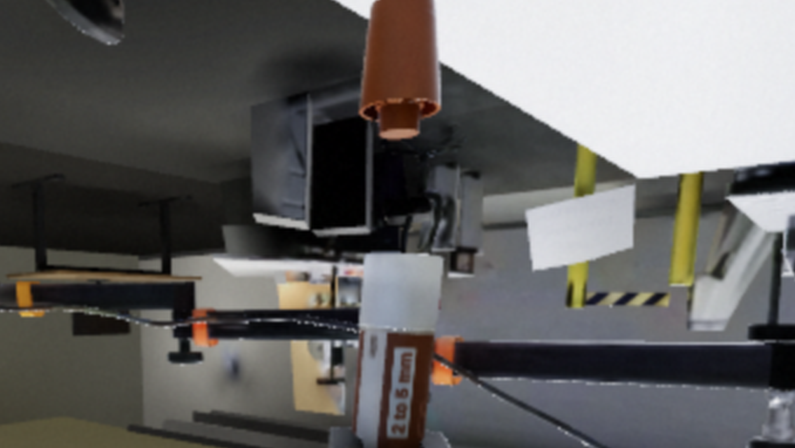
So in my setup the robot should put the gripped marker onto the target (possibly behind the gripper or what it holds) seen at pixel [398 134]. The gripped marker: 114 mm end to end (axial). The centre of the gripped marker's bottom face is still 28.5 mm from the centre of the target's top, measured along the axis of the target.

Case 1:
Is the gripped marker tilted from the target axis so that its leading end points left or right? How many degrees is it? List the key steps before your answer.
Leading end at (403, 255)
30 mm back along its center line: (391, 384)
If it were straight, that would be at (400, 384)
The difference has a component of 8.4 px left
At about 4.29 px/mm, that's 8.4 / 4.29 = 2.0 mm
Its tail end leans asin(2.0 / 30) = 4° that way, so its leading end points right
So: right, 4 deg
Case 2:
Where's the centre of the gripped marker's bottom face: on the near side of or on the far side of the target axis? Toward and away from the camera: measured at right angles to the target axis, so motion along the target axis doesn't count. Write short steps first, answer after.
Leading end at (403, 255), target at (398, 134)
Gap along the axis ≈ 28.5 mm
Pushed straight on, it lands at (407, 125)
Its miss has a component of 8.3 px to the near side
Scale that way ≈ 1.11 px/mm
Offset = 8.3 / 1.11 = 7.5 mm
So: near side
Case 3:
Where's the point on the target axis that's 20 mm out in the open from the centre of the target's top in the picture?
(396, 221)
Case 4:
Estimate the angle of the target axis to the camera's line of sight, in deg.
77 deg
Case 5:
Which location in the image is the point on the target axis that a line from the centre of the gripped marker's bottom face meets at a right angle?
(395, 258)
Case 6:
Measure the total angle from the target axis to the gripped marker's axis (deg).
4 deg
